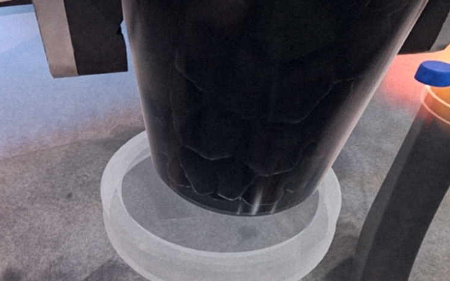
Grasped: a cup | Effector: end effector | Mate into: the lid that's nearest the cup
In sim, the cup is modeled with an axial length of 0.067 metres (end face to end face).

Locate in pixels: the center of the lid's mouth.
(220, 172)

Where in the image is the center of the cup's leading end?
(236, 154)

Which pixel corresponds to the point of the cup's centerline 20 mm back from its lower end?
(246, 94)

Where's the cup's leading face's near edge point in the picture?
(232, 218)

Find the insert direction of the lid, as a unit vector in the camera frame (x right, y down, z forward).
[-0.01, 0.75, 0.66]

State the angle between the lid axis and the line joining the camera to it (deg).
52.1

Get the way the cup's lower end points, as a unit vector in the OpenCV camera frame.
[-0.05, 0.70, 0.71]

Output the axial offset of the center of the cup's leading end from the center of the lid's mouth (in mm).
2.9

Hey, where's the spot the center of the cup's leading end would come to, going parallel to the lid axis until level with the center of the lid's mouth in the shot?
(236, 162)

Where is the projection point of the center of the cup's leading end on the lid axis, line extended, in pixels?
(220, 164)

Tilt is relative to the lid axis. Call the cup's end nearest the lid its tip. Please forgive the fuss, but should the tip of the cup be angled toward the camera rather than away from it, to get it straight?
Yes

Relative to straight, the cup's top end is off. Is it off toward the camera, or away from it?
toward

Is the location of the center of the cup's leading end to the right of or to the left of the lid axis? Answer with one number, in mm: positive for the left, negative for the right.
-4.5

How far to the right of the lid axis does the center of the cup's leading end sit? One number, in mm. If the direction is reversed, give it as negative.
+4.5

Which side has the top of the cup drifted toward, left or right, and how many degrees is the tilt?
Right, 2.5°

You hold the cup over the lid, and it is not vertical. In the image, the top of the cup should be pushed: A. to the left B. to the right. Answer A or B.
A

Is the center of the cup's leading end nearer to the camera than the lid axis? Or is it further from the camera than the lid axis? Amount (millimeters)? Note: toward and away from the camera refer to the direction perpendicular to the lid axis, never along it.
5.7 mm further

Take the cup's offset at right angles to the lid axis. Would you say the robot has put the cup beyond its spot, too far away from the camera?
Yes
